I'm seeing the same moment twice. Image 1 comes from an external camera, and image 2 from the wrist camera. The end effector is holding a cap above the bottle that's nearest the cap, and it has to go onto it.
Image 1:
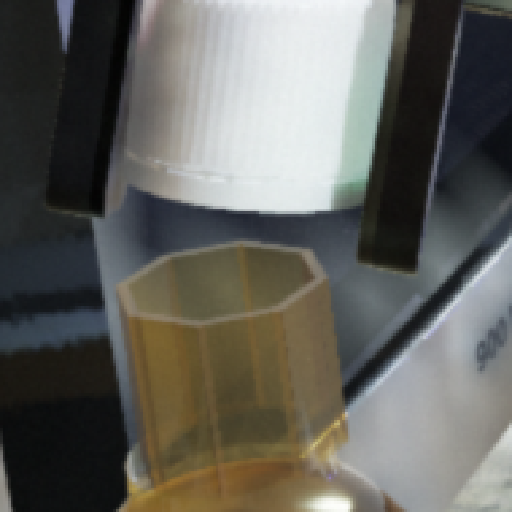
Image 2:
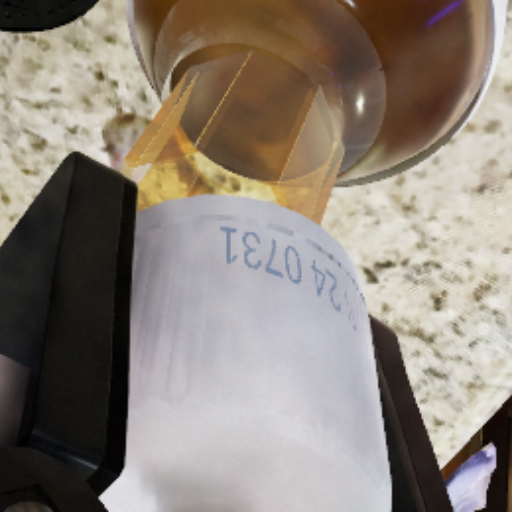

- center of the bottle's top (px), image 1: [220, 281]
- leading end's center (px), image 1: [249, 182]
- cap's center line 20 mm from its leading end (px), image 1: [263, 15]
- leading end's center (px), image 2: [221, 308]
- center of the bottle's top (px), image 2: [204, 232]
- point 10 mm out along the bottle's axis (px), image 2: [175, 288]
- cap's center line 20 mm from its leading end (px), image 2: [207, 473]
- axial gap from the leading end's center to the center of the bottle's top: 10.9 mm
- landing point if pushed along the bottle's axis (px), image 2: [248, 244]
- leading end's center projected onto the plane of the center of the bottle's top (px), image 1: [261, 268]
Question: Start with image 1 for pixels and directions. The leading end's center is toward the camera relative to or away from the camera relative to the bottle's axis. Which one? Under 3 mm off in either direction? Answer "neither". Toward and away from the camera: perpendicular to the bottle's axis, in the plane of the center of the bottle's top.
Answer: neither
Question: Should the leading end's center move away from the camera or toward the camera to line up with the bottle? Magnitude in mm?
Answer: toward, 2.2 mm
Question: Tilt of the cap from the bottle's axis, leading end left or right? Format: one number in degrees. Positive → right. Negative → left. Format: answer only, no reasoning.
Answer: -12.4
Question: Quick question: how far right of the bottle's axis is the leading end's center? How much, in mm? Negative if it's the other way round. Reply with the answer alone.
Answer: +5.1
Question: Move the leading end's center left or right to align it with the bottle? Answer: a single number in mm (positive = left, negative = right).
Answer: +5.1
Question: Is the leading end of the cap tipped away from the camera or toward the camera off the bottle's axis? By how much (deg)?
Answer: toward, 6.9°
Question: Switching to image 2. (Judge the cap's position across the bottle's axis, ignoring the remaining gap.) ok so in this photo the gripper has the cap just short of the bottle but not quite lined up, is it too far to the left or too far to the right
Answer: too far to the right
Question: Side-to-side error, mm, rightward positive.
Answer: 5.4 mm
